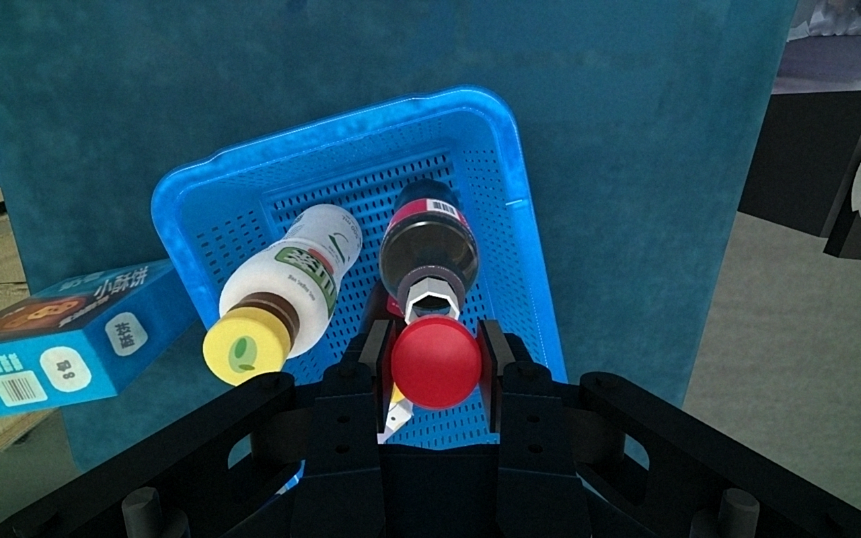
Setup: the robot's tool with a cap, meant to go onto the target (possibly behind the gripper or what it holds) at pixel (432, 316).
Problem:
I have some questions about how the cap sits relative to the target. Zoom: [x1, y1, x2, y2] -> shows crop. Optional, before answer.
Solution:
[330, 230, 560, 460]
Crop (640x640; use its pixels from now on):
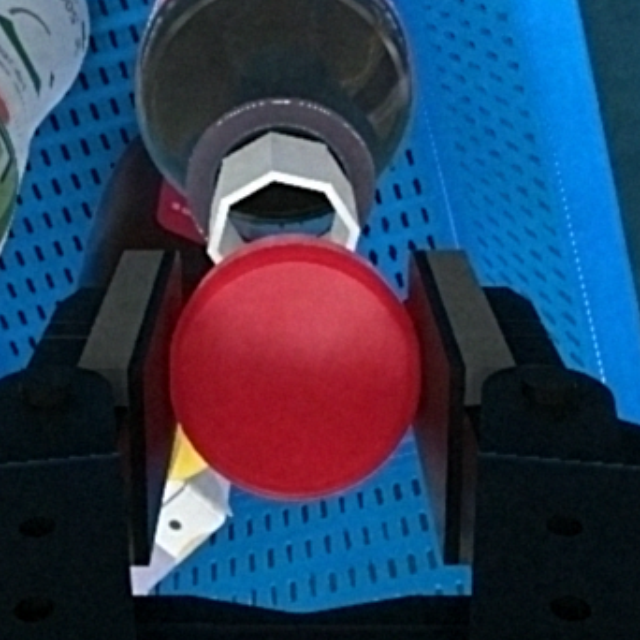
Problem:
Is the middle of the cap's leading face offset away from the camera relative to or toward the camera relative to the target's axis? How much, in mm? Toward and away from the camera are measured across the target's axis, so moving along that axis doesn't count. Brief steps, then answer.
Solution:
Leading end at (293, 347), target at (283, 241)
Gap along the axis ≈ 38.0 mm
Pushed straight on, it lands at (286, 225)
Its miss has a component of 15.3 px toward the camera
Scale that way ≈ 5.58 px/mm
Offset = 15.3 / 5.58 = 2.7 mm
Final answer: toward, 2.7 mm
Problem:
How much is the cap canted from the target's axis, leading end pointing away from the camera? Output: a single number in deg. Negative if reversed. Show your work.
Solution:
Leading end at (293, 347)
20 mm back along its center line: (295, 373)
If it were straight, that would be at (298, 435)
The difference has a component of 54.7 px toward the camera
At about 7.31 px/mm, that's 54.7 / 7.31 = 7.5 mm
Its tail end leans asin(7.5 / 20) = 22° that way, so its leading end points away from the camera
Final answer: 22
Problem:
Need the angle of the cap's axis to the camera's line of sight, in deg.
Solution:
9°
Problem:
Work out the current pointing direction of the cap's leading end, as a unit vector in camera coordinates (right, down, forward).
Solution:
[0.00, 0.04, 1.00]
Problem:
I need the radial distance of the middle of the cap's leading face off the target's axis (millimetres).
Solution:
2.8 mm
